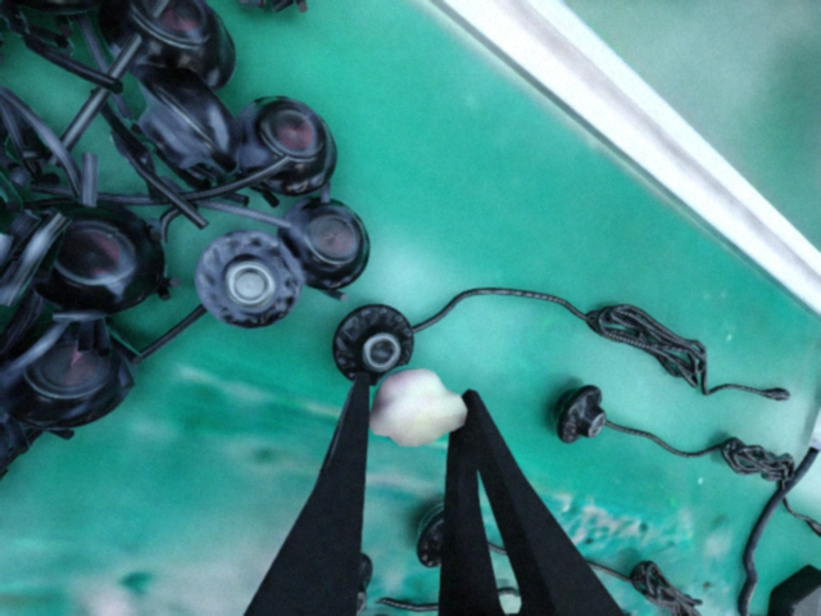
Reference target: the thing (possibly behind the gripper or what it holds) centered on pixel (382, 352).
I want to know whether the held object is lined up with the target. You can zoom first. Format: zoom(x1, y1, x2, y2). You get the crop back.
zoom(310, 260, 500, 450)
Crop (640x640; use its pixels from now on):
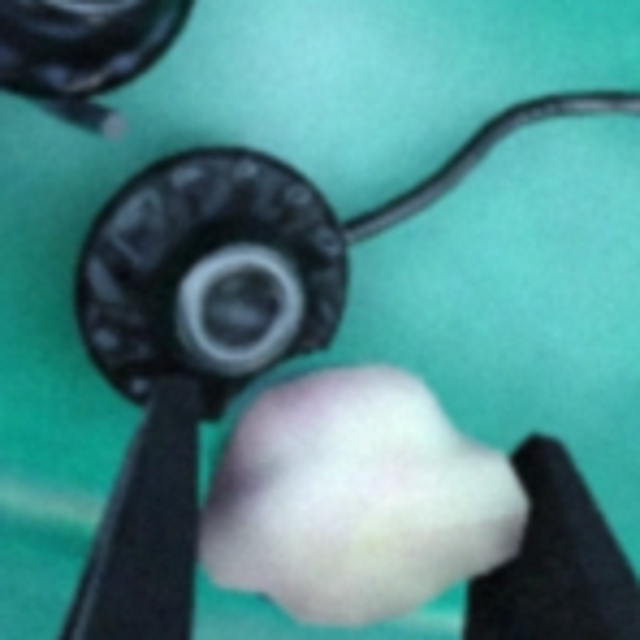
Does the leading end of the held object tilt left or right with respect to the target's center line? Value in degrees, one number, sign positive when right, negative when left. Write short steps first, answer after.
Leading end at (329, 465)
10 mm back along its center line: (346, 513)
If it were straight, that would be at (367, 505)
The difference has a component of 20.0 px left
At about 9.9 px/mm, that's 20.0 / 9.9 = 2.0 mm
Its tail end leans asin(2.0 / 10) = 12° that way, so its leading end points right
=> 12
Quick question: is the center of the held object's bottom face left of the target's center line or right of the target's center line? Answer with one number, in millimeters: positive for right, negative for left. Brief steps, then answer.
Leading end at (329, 465), target at (241, 310)
Gap along the axis ≈ 46.4 mm
Pushed straight on, it lands at (205, 330)
Its miss has a component of 36.1 px left
Scale that way ≈ 7.22 px/mm
Offset = 36.1 / 7.22 = 5.0 mm
=> -5.0
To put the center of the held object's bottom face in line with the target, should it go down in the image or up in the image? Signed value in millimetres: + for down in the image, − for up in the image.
-2.3
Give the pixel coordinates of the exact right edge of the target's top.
(306, 302)
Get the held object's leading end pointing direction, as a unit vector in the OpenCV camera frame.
[-0.17, -0.24, 0.96]
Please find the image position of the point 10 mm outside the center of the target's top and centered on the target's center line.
(264, 332)
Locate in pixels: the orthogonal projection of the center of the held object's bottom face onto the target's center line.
(375, 436)
